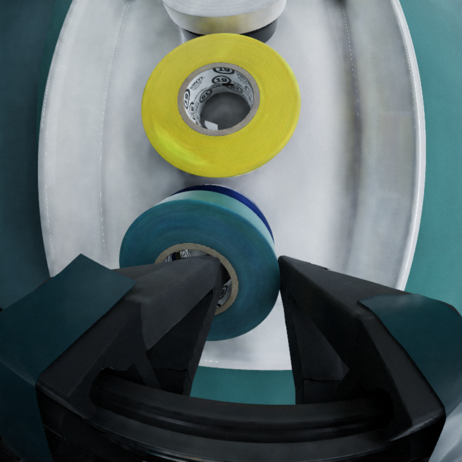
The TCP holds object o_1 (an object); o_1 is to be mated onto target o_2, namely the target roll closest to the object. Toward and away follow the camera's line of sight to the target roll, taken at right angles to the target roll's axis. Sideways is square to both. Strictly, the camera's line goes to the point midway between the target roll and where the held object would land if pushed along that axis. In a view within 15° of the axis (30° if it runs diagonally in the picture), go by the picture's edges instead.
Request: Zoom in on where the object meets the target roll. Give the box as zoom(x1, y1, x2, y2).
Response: zoom(120, 70, 380, 330)
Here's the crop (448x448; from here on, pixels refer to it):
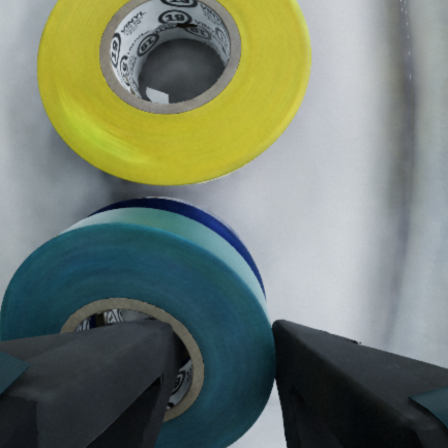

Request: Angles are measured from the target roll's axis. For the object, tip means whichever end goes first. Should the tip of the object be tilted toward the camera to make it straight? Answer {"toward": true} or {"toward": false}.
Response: {"toward": false}

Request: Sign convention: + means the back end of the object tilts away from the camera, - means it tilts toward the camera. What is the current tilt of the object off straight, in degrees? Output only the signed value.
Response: +7.7

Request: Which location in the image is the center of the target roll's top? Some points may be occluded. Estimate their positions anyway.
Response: (149, 315)

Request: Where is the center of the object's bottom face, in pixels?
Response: (142, 332)

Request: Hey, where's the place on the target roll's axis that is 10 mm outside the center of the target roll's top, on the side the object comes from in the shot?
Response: (144, 326)

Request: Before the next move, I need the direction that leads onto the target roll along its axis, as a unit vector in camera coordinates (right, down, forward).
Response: [0.06, -0.22, 0.97]

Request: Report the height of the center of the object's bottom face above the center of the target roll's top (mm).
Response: 15 mm

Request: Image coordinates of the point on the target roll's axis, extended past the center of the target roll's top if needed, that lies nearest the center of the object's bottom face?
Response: (141, 332)

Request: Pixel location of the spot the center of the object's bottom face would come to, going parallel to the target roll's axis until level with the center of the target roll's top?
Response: (150, 316)
